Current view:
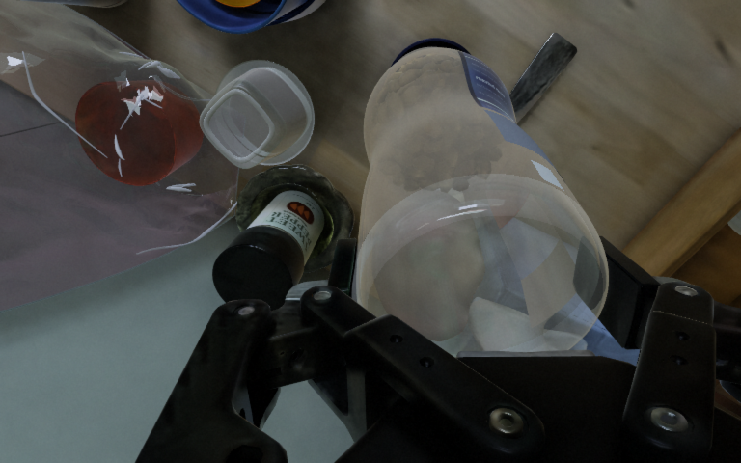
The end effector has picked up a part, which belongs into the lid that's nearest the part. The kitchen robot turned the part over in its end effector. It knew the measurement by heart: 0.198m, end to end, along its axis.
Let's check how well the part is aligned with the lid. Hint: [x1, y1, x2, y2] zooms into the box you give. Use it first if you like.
[260, 0, 680, 420]
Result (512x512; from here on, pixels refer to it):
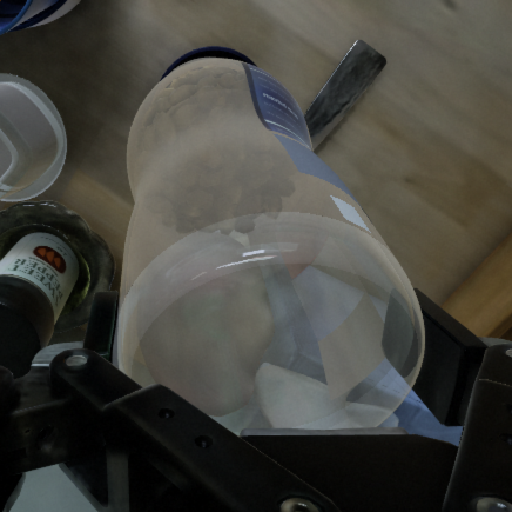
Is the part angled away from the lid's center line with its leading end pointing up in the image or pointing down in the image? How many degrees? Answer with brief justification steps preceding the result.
Leading end at [205, 115]
50 mm back along its center line: [214, 153]
If it were straight, that would be at [205, 128]
The difference has a component of 25.0 px down in the image
At about 2.17 px/mm, that's 25.0 / 2.17 = 11.5 mm
Its back end leans asin(11.5 / 50) = 13° that way, so its leading end points up in the image
Answer: up, 13 degrees
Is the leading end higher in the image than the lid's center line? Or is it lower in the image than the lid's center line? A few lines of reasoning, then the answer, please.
Leading end at [205, 115], lid at [210, 110]
Gap along the axis ≈ 8.9 mm
Pushed straight in, it lands at [205, 113]
Its miss has a component of 3.1 px down in the image
Scale that way ≈ 1.85 px/mm
Offset = 3.1 / 1.85 = 1.7 mm
Answer: lower
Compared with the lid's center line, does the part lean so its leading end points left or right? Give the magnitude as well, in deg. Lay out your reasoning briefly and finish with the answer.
Leading end at [205, 115]
50 mm back along its center line: [214, 153]
If it were straight, that would be at [205, 128]
The difference has a component of 10.1 px right
At about 2.14 px/mm, that's 10.1 / 2.14 = 4.7 mm
Its back end leans asin(4.7 / 50) = 5° that way, so its leading end points left
Answer: left, 5 degrees
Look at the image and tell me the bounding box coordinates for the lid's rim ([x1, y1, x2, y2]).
[155, 49, 267, 165]
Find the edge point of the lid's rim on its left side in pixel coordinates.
[155, 109]
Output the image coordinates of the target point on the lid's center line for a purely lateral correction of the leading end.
[210, 112]
